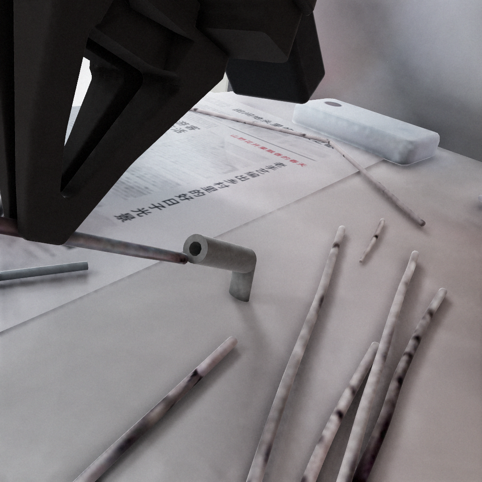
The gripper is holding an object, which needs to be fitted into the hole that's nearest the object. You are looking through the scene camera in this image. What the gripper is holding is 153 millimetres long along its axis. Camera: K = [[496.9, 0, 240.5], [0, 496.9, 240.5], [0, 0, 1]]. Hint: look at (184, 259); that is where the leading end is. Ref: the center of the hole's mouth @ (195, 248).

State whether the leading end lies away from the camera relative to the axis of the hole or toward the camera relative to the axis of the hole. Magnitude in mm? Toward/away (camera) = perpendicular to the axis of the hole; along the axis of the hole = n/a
Away, 3 mm

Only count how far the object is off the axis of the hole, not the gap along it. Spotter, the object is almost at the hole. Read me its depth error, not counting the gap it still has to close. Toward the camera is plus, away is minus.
-3 mm

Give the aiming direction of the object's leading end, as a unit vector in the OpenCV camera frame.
[0.48, 0.14, 0.87]

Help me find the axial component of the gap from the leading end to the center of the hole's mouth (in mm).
2 mm

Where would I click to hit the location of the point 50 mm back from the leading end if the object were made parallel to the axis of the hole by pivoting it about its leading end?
(97, 242)

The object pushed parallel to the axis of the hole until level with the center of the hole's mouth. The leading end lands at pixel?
(186, 259)
